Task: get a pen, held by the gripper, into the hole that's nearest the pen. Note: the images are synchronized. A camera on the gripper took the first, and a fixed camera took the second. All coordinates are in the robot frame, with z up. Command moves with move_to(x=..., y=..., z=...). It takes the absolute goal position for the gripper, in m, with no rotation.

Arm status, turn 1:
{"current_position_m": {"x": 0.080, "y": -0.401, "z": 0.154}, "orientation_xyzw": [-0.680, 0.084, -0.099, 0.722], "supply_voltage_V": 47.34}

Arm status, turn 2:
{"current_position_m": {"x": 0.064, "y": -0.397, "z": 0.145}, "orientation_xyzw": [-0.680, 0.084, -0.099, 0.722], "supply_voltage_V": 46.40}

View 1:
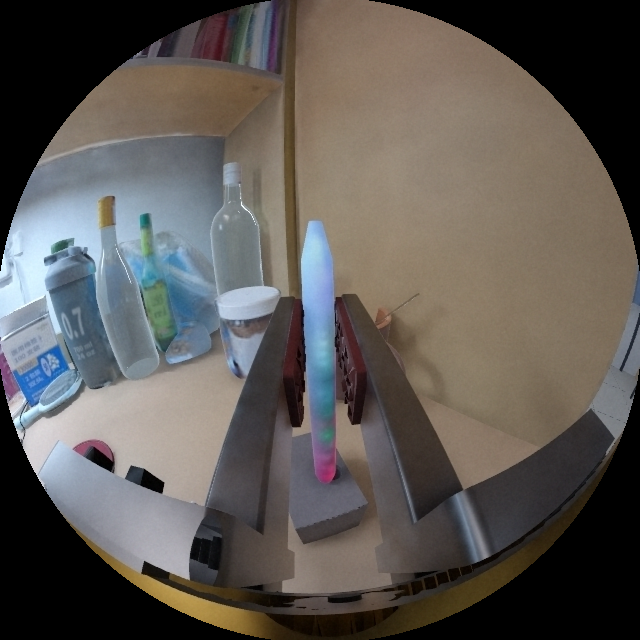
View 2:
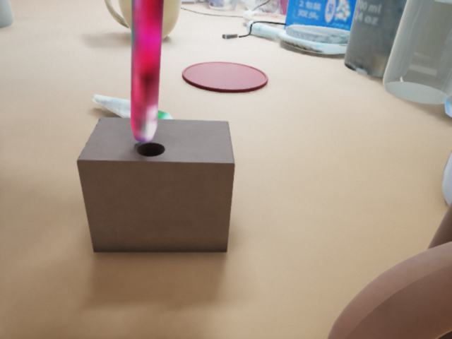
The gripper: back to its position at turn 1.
move_to(x=0.080, y=-0.401, z=0.154)

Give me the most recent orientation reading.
[-0.680, 0.084, -0.099, 0.722]
